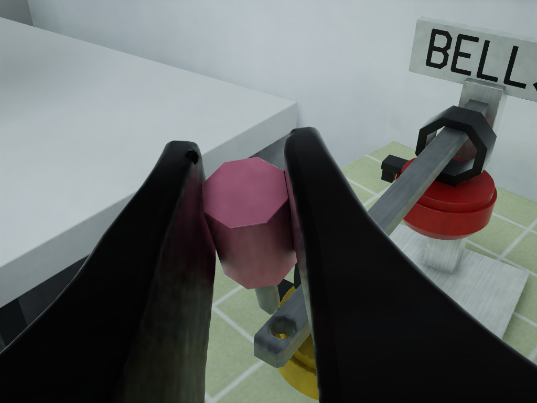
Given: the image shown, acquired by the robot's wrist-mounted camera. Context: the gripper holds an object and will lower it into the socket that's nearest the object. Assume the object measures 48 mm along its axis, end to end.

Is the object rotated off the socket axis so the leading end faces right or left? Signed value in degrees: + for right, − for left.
6
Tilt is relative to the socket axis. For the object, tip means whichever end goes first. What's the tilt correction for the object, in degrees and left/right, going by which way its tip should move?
6° left
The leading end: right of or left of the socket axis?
left
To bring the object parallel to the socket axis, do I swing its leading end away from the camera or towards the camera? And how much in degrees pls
towards, 18 degrees
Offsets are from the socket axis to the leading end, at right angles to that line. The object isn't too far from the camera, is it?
No, it isn't.
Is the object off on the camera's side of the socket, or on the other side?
the camera's side
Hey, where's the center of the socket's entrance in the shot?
(282, 327)
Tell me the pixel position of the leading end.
(271, 310)
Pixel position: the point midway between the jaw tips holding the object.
(247, 171)
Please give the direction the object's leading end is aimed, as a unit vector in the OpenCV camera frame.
[0.10, 0.60, 0.80]
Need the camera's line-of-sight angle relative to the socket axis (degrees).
42 degrees
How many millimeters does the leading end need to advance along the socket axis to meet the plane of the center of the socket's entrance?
10.4 mm
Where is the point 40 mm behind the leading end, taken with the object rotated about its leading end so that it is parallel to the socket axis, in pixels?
(274, 171)
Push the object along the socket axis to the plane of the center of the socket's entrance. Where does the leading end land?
(270, 339)
